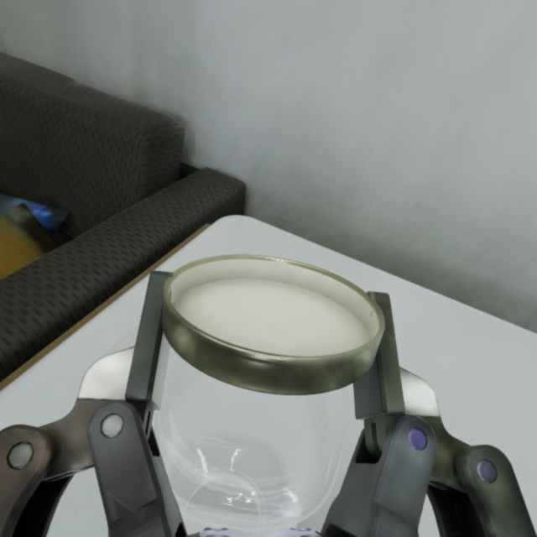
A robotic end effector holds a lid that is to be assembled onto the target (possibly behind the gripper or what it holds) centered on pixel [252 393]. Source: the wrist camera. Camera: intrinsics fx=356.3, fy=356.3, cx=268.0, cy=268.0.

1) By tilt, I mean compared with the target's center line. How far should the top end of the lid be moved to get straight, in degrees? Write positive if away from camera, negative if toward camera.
-18°
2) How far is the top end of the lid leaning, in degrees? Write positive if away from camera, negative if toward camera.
+18°
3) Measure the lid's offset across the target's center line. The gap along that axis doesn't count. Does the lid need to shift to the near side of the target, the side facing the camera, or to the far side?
far
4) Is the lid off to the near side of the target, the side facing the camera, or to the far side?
near
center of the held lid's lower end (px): (270, 324)
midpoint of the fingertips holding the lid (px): (269, 279)
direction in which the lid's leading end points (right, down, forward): [-0.15, 0.92, 0.36]
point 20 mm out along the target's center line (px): (259, 364)
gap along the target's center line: 47.0 mm
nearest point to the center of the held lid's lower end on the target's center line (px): (271, 315)
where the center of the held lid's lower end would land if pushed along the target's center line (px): (251, 401)
